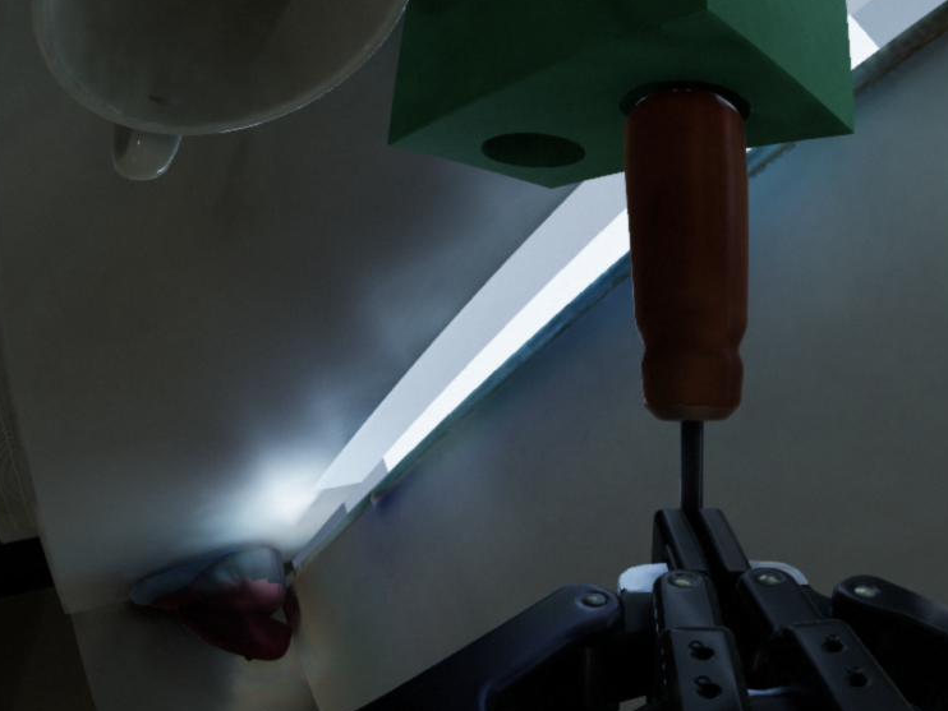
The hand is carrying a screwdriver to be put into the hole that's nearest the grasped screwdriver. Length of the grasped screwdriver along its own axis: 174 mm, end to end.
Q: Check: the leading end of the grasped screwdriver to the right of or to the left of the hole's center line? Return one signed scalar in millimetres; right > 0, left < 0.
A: -0.5
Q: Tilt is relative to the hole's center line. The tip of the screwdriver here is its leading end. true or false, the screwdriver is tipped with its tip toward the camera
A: false
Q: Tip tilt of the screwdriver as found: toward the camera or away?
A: As found, the tip is tilted 5° away from the camera.
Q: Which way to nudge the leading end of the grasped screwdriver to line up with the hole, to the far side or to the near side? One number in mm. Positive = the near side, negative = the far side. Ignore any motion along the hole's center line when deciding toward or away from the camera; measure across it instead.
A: -5.4
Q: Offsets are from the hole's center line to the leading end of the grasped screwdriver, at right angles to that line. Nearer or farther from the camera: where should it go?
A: farther
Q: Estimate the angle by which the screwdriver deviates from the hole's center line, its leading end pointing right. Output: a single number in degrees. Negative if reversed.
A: -4
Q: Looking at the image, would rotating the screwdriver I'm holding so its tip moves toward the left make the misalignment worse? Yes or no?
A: Yes
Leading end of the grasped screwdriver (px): (683, 113)
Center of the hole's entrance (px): (685, 108)
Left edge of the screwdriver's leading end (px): (627, 114)
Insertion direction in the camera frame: [0.06, -0.99, -0.15]
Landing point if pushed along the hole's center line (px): (683, 100)
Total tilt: 7°
